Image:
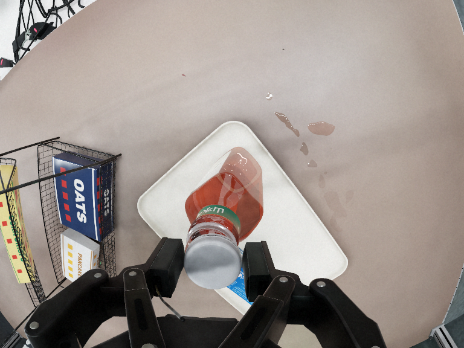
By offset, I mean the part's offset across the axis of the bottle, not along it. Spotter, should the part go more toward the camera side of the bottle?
No
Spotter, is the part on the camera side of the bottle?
Yes
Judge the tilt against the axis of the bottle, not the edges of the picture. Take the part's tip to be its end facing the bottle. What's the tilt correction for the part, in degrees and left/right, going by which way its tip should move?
3° right
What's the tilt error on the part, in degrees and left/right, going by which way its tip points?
3° left
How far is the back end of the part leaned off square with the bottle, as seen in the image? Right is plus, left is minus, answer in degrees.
3°
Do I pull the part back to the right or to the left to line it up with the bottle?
left
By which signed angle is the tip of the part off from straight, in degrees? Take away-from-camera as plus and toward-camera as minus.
+11°
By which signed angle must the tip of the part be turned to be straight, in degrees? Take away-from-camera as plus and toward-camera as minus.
-11°
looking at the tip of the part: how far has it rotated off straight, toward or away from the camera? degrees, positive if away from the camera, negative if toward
+11°
